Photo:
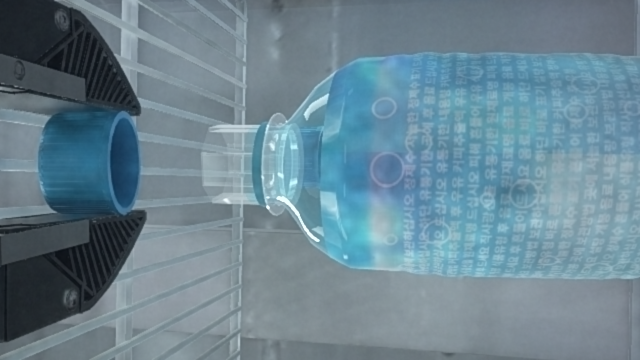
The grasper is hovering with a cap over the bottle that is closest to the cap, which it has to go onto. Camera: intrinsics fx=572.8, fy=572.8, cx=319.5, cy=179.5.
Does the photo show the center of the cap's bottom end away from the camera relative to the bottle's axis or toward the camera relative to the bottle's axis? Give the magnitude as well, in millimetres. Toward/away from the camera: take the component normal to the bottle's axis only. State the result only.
toward, 16.0 mm
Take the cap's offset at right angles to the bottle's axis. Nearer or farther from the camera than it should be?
nearer
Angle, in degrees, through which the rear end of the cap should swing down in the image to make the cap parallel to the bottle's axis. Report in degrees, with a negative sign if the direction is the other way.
-1.4
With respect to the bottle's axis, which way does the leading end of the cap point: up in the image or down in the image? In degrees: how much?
up, 1.4°
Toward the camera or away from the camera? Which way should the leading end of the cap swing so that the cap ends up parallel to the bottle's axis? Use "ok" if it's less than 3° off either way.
toward
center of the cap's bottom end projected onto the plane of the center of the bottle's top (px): [195, 164]
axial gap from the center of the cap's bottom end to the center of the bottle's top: 22.7 mm
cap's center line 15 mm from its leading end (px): [76, 163]
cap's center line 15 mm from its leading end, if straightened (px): [81, 162]
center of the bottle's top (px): [216, 163]
